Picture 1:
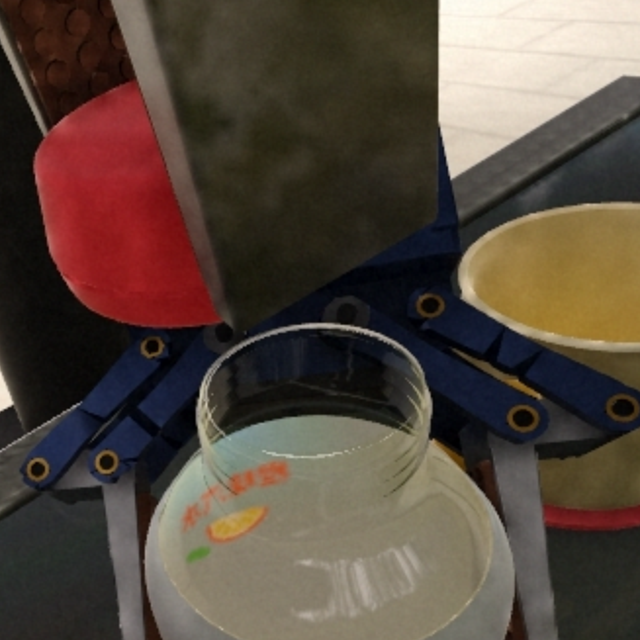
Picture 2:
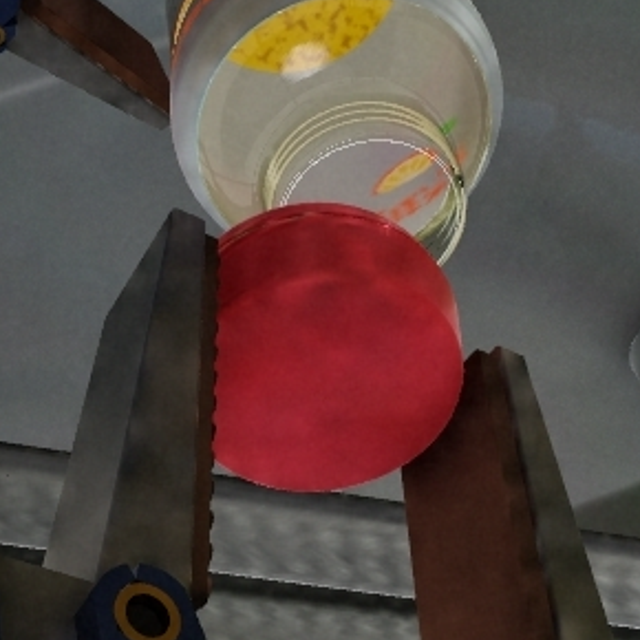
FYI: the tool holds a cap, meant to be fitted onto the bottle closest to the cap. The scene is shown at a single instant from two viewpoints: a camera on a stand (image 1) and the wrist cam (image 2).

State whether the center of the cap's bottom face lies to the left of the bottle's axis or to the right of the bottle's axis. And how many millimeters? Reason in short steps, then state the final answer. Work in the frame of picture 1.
Leading end at (208, 247), bottle at (306, 384)
Gap along the axis ≈ 20.5 mm
Pushed straight on, it lands at (225, 372)
Its miss has a component of 79.8 px to the left
Scale that way ≈ 7.22 px/mm
Offset = 79.8 / 7.22 = 11.1 mm
Answer: left, 11.1 mm
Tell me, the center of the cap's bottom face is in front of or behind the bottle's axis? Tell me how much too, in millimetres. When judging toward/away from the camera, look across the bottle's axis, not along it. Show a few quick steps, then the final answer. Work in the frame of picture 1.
Picture 1: leading end at (208, 247), bottle at (306, 384)
Picture 2: leading end at (308, 313), bottle at (370, 222)
Let g be the gap along the axis, d the offset away from picture 1's camera, and s the offset to the right in picture 1
s ≈ -11.1 mm
In picture 1 it looks 18.5 mm out along the axis: 0.78 g + 0.63 d + 0.04 s = 18.5
In picture 2 it looks 9.3 mm out along the axis: 0.53 g - 0.82 d - 0.23 s = 9.3
Solving: g = 20.3 mm, d = 4.9 mm
Answer: behind, 4.9 mm
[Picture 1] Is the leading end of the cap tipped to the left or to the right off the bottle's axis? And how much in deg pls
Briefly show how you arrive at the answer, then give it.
Leading end at (208, 247)
10 mm back along its center line: (196, 173)
If it were straight, that would be at (198, 173)
The difference has a component of 2.3 px to the left
At about 8.51 px/mm, that's 2.3 / 8.51 = 0.3 mm
Its rear end leans asin(0.3 / 10) = 2° that way, so its leading end points to the right
Answer: right, 2°
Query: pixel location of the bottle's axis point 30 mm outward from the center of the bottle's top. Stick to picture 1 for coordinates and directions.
(298, 176)
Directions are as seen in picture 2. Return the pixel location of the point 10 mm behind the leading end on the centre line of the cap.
(316, 356)
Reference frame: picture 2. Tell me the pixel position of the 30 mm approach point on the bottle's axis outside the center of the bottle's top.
(406, 335)
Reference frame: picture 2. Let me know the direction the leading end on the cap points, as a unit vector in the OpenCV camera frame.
[-0.06, -0.62, 0.78]
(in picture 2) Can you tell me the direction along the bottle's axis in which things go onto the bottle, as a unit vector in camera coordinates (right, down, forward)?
[-0.08, -0.60, 0.79]
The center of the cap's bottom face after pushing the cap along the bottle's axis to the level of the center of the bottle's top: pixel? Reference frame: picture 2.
(293, 237)
